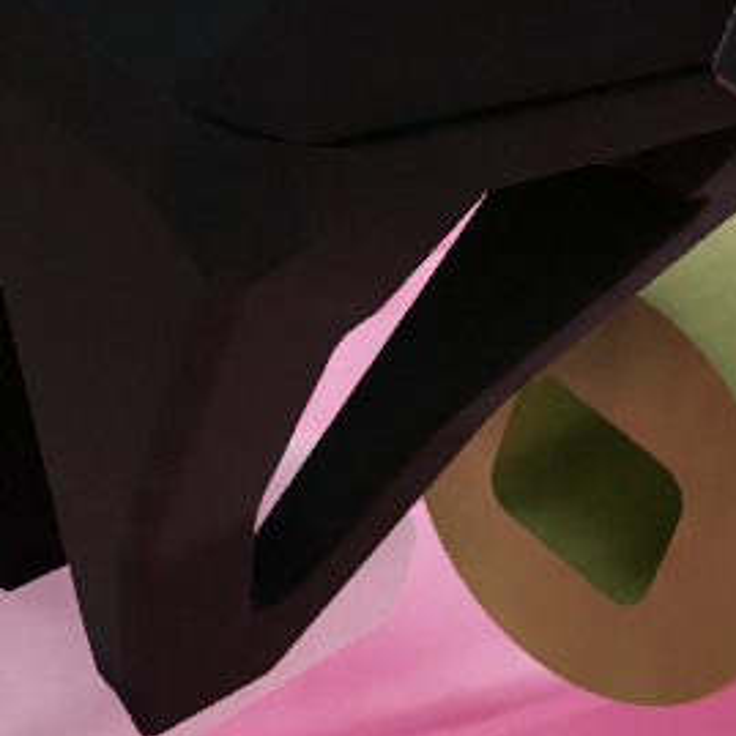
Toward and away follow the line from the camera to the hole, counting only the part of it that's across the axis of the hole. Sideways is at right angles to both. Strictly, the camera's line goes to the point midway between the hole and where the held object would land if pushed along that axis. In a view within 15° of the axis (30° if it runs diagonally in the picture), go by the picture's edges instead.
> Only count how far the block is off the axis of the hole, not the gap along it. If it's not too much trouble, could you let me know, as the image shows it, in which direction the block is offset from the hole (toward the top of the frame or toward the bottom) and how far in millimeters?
Toward the top of the frame, 8.4 mm
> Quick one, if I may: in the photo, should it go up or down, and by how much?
Down, 8.4 mm
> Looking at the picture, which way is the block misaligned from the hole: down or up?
Up
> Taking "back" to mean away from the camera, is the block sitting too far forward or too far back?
too far back
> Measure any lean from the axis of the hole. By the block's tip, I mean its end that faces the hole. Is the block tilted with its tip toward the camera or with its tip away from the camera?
It's tilted 2.0° with its tip away from the camera.
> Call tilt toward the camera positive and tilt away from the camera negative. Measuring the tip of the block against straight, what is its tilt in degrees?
-2.0°
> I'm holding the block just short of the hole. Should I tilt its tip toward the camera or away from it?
Toward the camera.
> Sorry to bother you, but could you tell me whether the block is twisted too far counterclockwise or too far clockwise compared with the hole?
Counterclockwise
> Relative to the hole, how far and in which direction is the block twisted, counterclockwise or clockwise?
It's twisted 2.4° counterclockwise.
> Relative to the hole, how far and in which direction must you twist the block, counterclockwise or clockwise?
Twist it 2.4° clockwise.
